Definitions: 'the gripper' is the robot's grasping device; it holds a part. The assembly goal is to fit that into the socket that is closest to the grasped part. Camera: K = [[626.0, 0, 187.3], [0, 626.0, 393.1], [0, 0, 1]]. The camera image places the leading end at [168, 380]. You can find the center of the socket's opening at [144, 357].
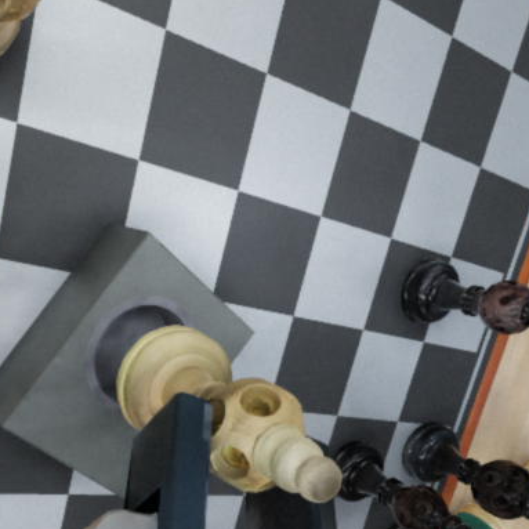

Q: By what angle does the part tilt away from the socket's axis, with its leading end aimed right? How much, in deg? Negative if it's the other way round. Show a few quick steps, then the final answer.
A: Leading end at [168, 380]
50 mm back along its center line: [274, 449]
If it were straight, that would be at [285, 457]
The difference has a component of 11.4 px left
At about 4.6 px/mm, that's 11.4 / 4.6 = 2.5 mm
Its rear end leans asin(2.5 / 50) = 3° that way, so its leading end points right
=> 3
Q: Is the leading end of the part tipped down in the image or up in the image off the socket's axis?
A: down
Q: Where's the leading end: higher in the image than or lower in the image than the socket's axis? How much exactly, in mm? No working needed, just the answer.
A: higher, 3.5 mm
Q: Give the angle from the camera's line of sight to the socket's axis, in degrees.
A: 29 deg
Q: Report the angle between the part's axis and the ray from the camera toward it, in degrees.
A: 28 deg
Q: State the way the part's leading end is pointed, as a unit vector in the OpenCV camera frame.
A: [-0.42, -0.27, 0.87]
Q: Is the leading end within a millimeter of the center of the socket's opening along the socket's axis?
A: no
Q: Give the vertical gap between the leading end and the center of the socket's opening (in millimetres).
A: 31.5 mm
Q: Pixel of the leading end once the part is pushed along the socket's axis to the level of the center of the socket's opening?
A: [121, 349]
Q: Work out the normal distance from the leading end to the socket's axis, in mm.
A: 8.1 mm
